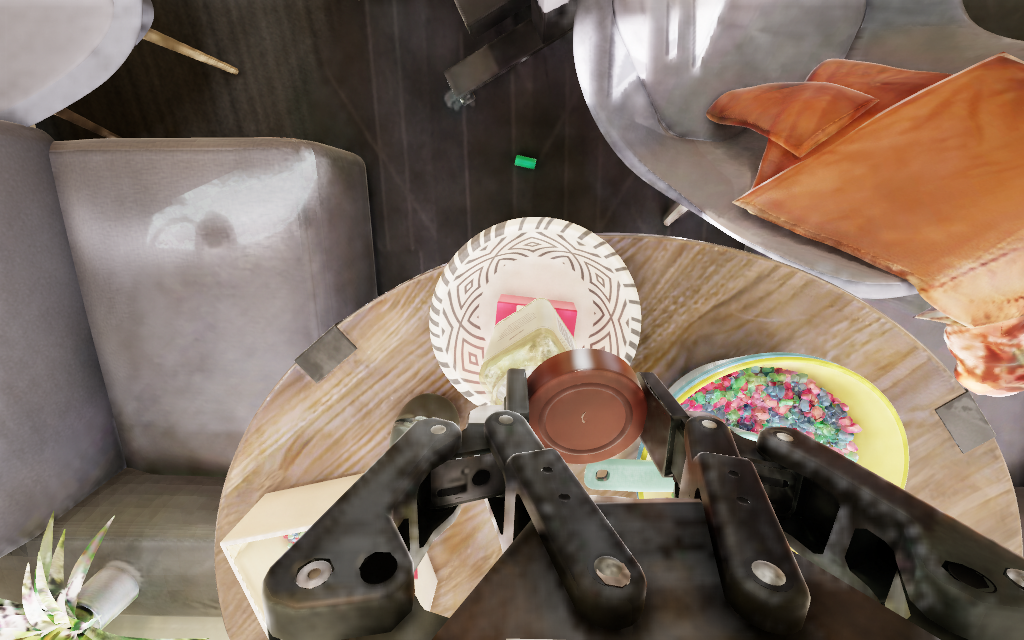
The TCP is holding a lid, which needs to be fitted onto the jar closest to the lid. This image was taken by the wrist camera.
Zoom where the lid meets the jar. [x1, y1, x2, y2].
[440, 230, 710, 500]
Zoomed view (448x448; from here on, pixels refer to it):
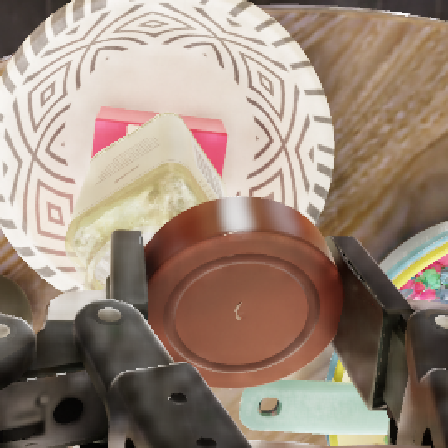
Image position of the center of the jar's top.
[156, 294]
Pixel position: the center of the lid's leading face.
[232, 278]
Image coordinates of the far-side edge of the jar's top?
[164, 359]
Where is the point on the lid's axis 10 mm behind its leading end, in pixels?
[239, 308]
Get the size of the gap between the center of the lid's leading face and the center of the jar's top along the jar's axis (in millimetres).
19.5 mm
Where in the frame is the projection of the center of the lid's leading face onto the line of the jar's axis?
[156, 332]
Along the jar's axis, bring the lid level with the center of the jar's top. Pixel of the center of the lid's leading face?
[224, 245]
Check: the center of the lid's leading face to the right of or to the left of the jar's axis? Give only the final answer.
right
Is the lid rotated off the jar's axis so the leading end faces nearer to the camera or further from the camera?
nearer
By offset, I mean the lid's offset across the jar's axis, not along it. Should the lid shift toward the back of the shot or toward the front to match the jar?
Toward the back
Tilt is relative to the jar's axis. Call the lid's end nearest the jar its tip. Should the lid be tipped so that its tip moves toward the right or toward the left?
Its tip should move toward the right.
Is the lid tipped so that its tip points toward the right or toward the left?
Its tip points toward the left.
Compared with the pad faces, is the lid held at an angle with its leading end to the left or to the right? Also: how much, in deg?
0°
